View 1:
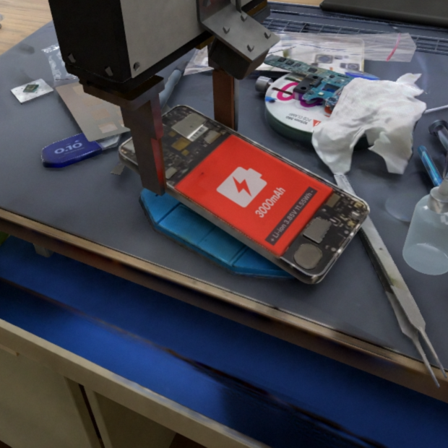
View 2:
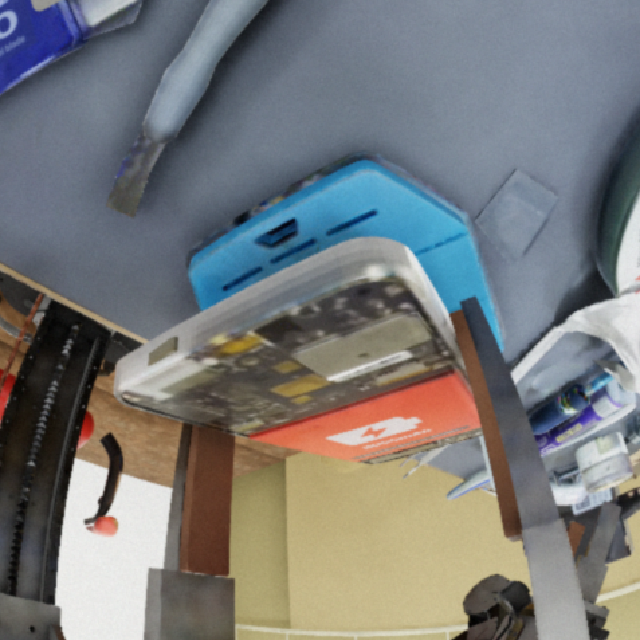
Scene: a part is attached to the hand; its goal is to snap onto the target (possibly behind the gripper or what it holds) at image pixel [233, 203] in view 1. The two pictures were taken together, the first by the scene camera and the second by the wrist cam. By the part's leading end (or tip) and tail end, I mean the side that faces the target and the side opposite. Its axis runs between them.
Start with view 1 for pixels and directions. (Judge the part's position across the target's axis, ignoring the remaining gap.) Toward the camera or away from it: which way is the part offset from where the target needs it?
Toward

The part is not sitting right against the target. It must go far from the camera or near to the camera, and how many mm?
Far from the camera, by 4 mm.

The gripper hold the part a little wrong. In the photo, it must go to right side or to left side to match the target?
Left side

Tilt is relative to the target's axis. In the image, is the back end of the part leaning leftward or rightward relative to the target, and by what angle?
Rightward, 8°

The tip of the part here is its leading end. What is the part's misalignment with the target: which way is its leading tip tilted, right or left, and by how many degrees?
Left, 8 degrees

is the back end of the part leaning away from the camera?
no

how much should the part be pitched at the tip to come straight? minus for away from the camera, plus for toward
+7°

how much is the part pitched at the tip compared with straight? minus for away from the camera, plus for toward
-7°
